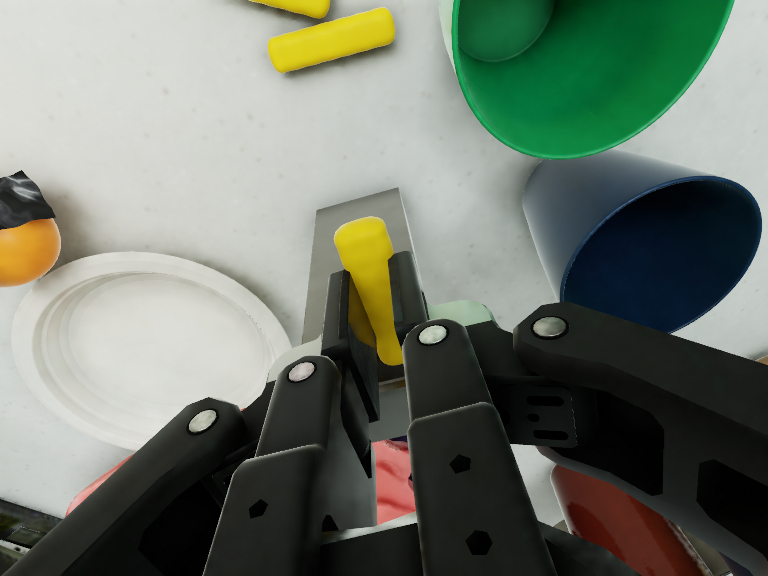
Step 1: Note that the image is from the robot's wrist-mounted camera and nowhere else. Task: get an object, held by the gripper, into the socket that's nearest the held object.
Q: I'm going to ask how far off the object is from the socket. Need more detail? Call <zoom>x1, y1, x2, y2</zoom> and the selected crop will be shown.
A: <zoom>270, 220, 500, 450</zoom>
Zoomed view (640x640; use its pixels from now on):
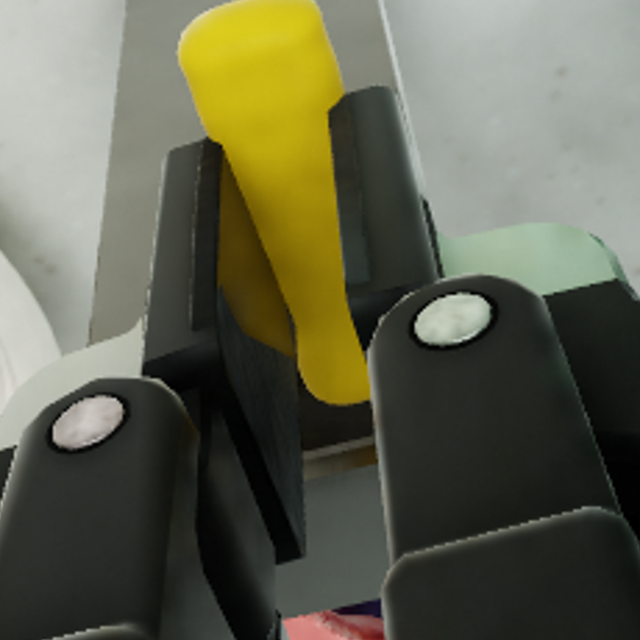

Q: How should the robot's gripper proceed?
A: Tilt the object's tail end 6 deg nearer to the camera, pivoting on its leading end. Shift the object 4.9 mm to the left. Then slide it straight in.
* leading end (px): (373, 383)
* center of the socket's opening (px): (332, 404)
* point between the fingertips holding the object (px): (308, 195)
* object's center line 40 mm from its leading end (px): (259, 60)
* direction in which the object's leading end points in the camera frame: [0.28, 0.82, 0.50]
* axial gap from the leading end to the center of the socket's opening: 1.2 mm
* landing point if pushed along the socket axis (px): (375, 390)
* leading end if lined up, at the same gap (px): (329, 397)
